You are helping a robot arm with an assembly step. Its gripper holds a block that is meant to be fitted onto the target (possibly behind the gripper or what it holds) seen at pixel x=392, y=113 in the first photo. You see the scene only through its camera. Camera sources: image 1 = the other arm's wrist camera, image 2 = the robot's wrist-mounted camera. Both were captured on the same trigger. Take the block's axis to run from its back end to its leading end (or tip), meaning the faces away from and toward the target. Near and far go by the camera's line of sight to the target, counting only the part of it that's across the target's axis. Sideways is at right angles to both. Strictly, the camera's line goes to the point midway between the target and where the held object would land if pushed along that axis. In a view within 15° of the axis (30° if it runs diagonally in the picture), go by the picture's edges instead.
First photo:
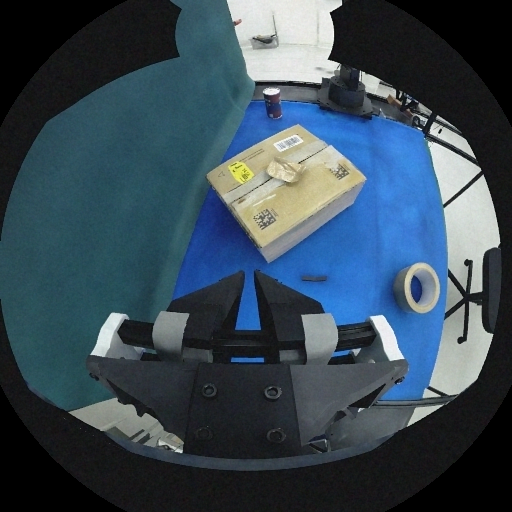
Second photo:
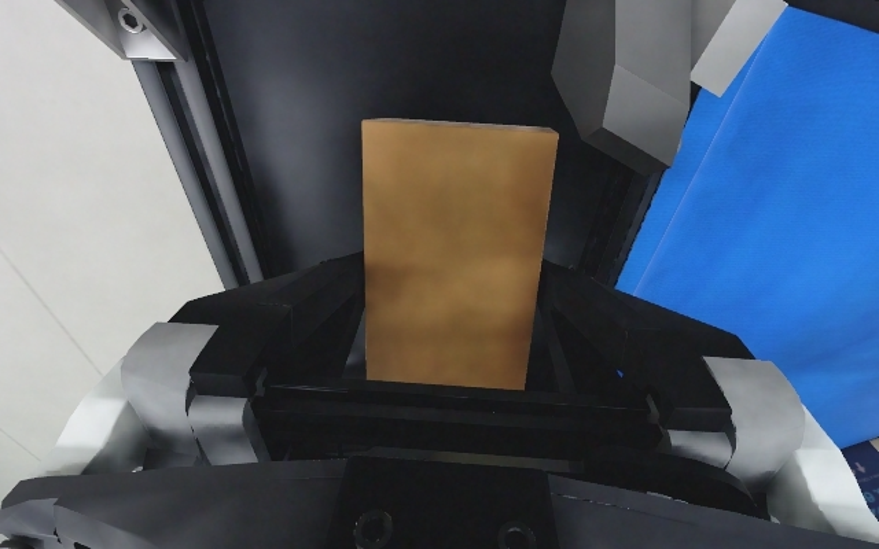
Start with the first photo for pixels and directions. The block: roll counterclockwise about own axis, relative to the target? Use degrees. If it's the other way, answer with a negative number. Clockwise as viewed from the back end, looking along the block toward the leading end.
-1

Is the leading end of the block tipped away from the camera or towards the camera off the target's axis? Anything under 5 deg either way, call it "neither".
Towards

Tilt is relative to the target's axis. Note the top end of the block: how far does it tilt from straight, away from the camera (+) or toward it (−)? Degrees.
16°

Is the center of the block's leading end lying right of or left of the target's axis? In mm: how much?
16.0 mm right
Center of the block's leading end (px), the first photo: (398, 109)
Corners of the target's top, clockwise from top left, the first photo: (363, 96), (411, 112), (420, 134), (368, 116)
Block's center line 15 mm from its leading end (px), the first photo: (400, 106)
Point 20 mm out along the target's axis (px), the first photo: (393, 109)
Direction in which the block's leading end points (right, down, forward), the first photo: [-0.22, 0.29, 0.93]
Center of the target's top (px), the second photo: (434, 235)
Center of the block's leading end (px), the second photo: (457, 255)
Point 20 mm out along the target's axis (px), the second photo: (437, 260)
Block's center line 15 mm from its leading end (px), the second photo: (457, 267)
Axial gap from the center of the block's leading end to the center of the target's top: 34.0 mm
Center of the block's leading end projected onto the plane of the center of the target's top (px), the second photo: (450, 210)
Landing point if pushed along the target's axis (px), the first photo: (395, 115)
